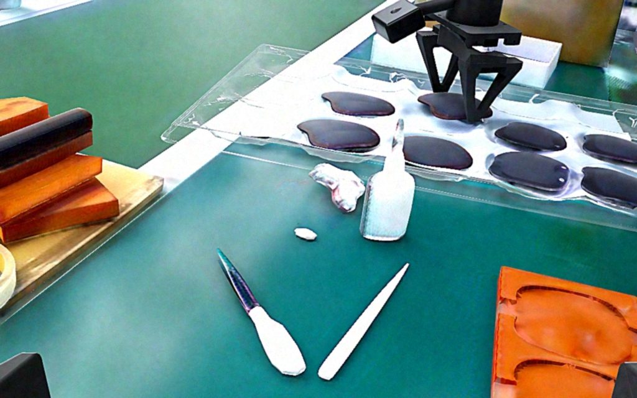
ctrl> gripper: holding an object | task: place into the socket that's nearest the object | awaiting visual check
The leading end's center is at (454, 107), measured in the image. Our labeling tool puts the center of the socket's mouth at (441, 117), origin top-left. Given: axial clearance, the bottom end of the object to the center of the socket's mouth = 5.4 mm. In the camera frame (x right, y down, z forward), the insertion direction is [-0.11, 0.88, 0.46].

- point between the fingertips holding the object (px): (455, 108)
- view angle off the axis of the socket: 70°
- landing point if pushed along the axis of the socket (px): (453, 112)
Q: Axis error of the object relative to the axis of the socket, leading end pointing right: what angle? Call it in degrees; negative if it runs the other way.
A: 1
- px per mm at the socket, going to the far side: 0.3
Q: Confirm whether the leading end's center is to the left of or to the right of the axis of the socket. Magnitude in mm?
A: right, 11.7 mm
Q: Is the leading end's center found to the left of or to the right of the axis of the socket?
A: right
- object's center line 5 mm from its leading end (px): (455, 103)
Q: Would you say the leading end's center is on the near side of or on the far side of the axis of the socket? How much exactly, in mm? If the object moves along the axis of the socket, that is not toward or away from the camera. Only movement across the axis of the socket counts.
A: Unclear from this view: probably between 17.0 mm to the far side and 31.0 mm to the far side. I'd look again from closer, or from another side.
